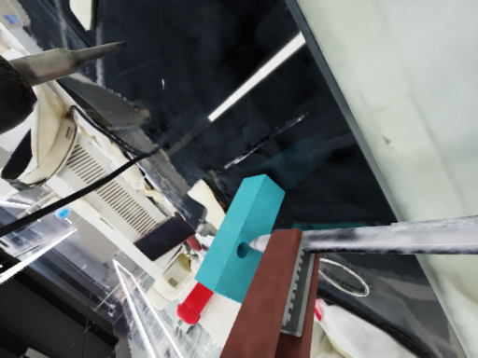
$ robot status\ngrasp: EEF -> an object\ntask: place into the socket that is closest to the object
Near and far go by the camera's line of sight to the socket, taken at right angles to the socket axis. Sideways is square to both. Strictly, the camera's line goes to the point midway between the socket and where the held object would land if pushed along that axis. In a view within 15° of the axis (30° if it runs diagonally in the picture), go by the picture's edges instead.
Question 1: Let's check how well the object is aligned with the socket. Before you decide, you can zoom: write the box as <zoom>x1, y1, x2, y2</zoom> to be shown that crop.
<zoom>190, 190, 290, 290</zoom>
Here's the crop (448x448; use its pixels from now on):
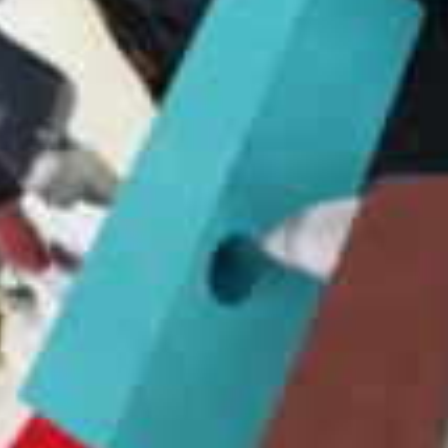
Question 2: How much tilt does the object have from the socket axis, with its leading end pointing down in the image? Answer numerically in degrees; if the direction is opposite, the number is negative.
9
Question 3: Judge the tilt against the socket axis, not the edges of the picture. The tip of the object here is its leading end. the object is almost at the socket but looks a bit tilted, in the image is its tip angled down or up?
its tip is angled down.
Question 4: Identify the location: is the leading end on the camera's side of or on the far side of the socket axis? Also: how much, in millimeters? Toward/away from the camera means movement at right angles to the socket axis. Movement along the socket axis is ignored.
far side, 2.6 mm
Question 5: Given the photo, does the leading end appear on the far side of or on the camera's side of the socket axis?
far side
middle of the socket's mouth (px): [234, 269]
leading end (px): [263, 242]
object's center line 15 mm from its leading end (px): [326, 239]
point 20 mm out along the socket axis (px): [319, 291]
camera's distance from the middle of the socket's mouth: 15.2 cm
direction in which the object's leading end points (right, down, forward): [-0.58, 0.28, 0.77]
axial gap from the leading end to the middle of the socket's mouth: 2.7 mm
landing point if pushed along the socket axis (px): [253, 240]
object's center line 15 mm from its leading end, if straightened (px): [327, 256]
